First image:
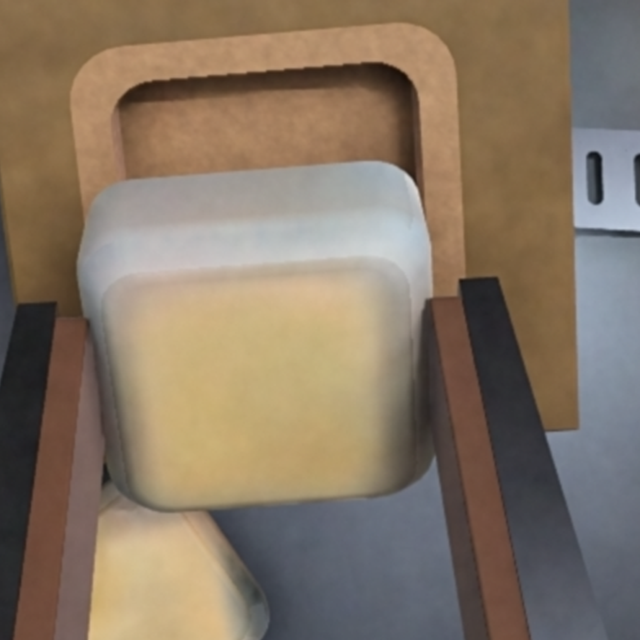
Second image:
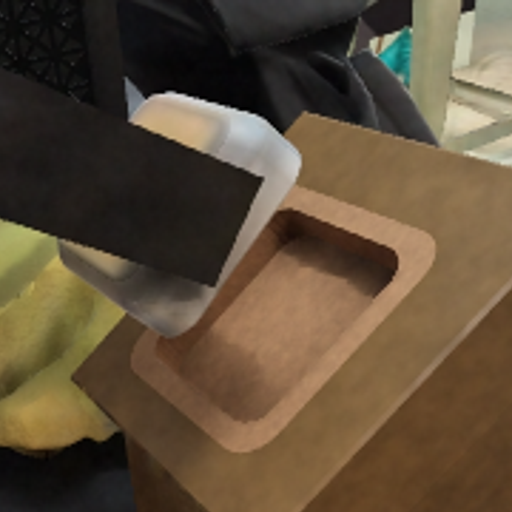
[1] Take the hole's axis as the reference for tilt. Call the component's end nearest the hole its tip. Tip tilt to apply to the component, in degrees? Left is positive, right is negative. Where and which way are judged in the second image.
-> +8.3°

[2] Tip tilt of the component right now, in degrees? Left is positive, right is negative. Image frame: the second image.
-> -8.3°

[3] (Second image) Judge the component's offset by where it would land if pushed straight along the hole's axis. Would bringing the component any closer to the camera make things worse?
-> No
